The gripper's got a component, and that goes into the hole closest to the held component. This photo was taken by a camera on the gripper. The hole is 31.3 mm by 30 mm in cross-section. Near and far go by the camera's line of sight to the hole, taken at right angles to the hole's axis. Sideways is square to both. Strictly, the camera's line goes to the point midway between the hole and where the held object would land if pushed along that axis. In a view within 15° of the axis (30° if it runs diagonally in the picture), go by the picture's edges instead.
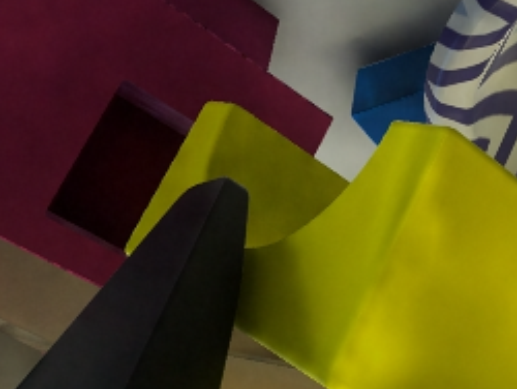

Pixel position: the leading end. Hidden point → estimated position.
(232,214)
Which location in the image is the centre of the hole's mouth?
(150,183)
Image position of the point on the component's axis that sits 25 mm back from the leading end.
(311,244)
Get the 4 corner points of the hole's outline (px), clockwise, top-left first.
(124,77), (245,154), (175,284), (42,215)
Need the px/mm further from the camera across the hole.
4.7
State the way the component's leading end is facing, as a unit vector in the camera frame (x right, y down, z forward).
[-0.47, -0.03, 0.88]
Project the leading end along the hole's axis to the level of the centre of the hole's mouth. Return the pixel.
(173,190)
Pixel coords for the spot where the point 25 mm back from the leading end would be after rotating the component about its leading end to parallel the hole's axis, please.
(309,245)
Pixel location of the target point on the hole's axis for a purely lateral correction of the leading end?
(206,205)
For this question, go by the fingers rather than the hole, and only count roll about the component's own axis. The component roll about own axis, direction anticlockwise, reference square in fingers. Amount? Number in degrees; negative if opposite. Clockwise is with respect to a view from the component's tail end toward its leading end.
0
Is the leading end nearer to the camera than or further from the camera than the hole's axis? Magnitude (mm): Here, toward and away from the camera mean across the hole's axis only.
5 mm further
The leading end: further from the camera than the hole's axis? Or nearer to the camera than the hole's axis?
Further
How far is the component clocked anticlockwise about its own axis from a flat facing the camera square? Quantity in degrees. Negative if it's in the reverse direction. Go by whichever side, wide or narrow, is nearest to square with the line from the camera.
-9
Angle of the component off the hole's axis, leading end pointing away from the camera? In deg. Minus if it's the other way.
0
